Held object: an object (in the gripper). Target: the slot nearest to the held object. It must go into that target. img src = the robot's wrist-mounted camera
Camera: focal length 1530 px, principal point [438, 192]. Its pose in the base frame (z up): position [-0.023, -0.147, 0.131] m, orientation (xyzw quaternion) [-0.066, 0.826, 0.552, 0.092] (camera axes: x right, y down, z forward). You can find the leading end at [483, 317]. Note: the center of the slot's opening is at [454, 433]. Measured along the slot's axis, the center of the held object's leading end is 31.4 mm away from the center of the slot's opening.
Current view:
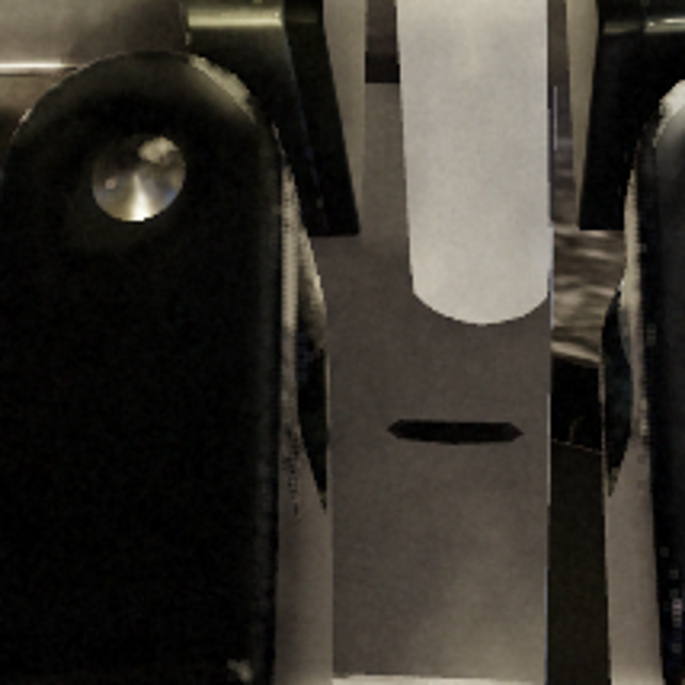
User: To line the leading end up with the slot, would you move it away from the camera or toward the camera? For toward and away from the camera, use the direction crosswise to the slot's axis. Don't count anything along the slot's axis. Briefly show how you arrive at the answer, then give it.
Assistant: Leading end at [483, 317], slot at [454, 433]
Gap along the axis ≈ 31.4 mm
Pushed straight in, it lands at [492, 404]
Its miss has a component of 22.4 px away from the camera
Scale that way ≈ 8.44 px/mm
Offset = 22.4 / 8.44 = 2.7 mm
Answer: toward
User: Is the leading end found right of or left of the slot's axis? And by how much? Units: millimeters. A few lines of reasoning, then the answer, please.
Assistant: Leading end at [483, 317], slot at [454, 433]
Gap along the axis ≈ 31.4 mm
Pushed straight in, it lands at [492, 404]
Its miss has a component of 41.8 px right
Scale that way ≈ 8.65 px/mm
Offset = 41.8 / 8.65 = 4.8 mm
Answer: 4.8 mm right
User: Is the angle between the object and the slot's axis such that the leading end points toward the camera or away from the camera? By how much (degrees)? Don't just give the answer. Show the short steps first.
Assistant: If it were straight, the object would be seen about 19° from end-on
It's seen about 27° from end-on
Its back end leans 27 - 19 = 8° away from the camera, so its leading end points toward the camera
Answer: 8° toward
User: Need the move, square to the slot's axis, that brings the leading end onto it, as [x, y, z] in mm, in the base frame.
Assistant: [3.5, 0.3, 4.2]
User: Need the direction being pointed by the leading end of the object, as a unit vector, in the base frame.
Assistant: [-0.10, 0.99, 0.13]
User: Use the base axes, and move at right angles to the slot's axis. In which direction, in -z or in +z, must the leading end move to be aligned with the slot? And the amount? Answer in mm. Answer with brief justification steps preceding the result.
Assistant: Move right ≈ -4.8 mm, along [-0.93, -0.07, -0.36]
Move away from the camera ≈ -2.7 mm, along [0.36, 0.03, -0.93]
z: -4.8 × -0.36 + -2.7 × -0.93 = 4.2 mm
Answer: 4.2 mm +z
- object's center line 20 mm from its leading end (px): [474, 213]
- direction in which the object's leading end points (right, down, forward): [0.06, 0.52, 0.85]
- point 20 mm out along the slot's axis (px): [444, 384]
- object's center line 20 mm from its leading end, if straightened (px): [474, 241]
